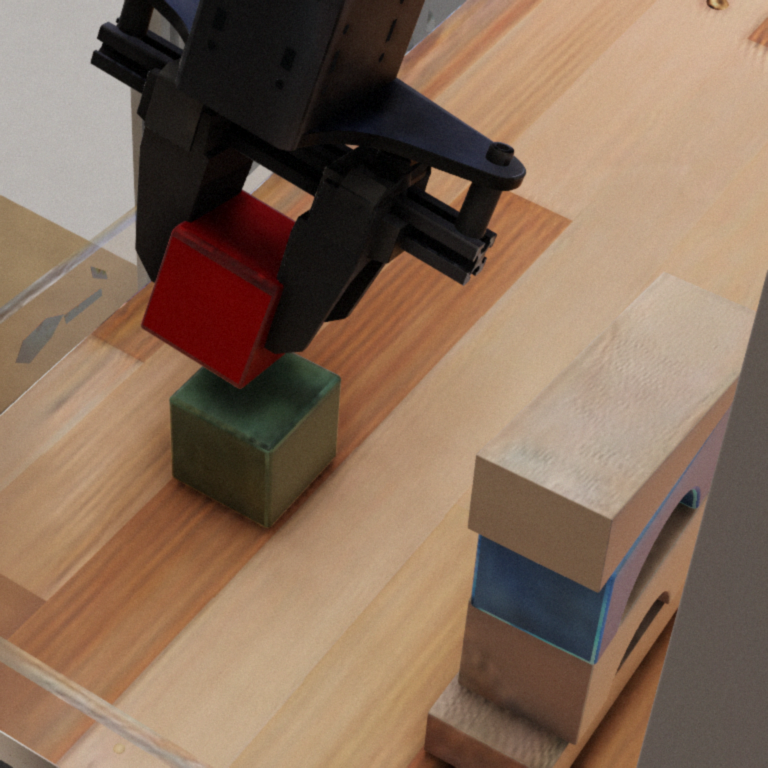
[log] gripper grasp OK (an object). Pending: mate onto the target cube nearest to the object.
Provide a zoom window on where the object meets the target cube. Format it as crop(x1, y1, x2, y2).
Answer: crop(70, 150, 450, 530)
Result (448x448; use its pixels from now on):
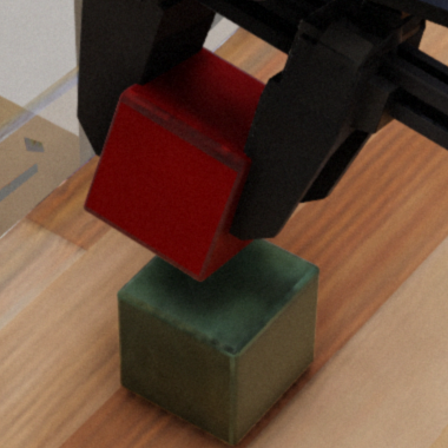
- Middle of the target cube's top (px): (219, 278)
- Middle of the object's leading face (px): (178, 219)
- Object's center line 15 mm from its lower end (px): (200, 159)
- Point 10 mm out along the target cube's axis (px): (219, 243)
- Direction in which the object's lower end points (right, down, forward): [-0.33, 0.76, 0.56]
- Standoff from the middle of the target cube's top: 10.3 mm
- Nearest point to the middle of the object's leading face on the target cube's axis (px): (219, 242)
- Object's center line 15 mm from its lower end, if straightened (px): (178, 163)
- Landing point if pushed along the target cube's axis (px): (178, 255)
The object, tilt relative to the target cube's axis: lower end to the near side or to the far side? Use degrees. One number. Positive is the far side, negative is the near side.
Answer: -9
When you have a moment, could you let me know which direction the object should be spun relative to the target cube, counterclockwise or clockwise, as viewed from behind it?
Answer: Clockwise
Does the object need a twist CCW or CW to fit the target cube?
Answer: It needs a 3° twist CW.
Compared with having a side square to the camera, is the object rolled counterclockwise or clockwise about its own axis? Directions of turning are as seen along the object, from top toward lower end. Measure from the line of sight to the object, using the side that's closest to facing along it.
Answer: Clockwise
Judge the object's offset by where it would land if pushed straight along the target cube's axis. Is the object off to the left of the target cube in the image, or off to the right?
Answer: It's off to the left.
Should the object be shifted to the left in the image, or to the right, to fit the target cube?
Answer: It should be shifted to the right.
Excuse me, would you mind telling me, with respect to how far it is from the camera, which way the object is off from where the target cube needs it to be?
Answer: Too far from the camera
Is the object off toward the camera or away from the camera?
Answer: away from the camera
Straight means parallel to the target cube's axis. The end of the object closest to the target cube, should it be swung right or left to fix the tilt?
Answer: It should be swung right.
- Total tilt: 18°
